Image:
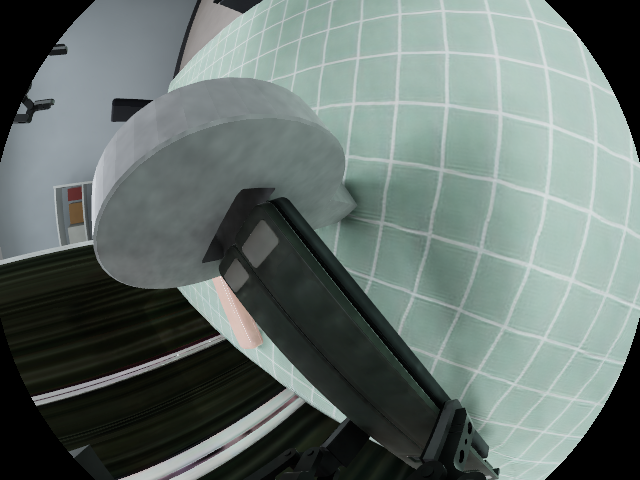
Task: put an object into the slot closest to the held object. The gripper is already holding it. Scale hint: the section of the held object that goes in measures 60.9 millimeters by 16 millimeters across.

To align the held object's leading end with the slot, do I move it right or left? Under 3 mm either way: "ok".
Left
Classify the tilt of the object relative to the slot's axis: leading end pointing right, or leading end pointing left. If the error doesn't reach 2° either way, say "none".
Left
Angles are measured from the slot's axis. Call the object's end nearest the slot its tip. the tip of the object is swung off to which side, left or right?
left
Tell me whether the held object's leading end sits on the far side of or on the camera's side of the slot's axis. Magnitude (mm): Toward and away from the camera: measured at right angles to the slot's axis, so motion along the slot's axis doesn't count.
1 mm to the far side
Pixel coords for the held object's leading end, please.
(243, 236)
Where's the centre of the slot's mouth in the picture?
(231, 231)
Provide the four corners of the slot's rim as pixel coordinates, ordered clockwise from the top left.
(241, 187), (276, 187), (226, 258), (200, 264)
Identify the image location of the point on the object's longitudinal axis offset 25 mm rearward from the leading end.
(274, 277)
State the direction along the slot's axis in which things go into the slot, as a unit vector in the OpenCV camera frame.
[-0.50, -0.84, 0.23]
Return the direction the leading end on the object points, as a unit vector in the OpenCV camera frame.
[-0.62, -0.78, 0.07]
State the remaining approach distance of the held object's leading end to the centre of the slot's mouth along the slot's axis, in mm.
4 mm
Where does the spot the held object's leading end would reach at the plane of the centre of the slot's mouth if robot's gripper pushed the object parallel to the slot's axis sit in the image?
(240, 228)
